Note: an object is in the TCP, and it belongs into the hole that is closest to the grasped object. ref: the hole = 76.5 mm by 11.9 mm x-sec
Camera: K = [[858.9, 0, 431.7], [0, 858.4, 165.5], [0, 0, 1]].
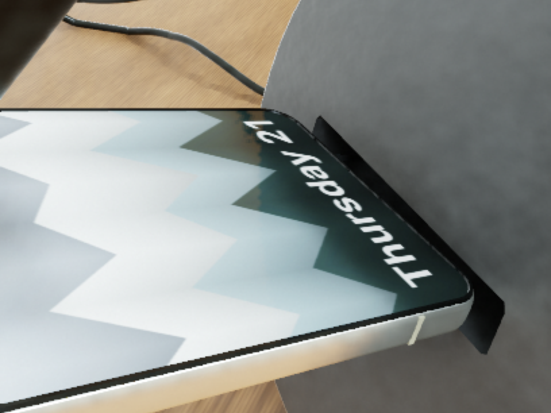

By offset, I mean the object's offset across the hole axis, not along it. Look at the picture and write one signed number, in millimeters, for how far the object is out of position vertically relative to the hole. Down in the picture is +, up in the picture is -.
-3.1 mm
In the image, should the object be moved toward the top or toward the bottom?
Bottom
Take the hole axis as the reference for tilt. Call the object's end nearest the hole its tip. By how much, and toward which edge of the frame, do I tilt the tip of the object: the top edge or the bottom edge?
4° toward the bottom edge
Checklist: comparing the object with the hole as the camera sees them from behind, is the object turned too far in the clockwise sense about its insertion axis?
Yes
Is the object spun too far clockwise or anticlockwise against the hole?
clockwise
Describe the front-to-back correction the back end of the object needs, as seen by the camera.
Leaning away from the camera
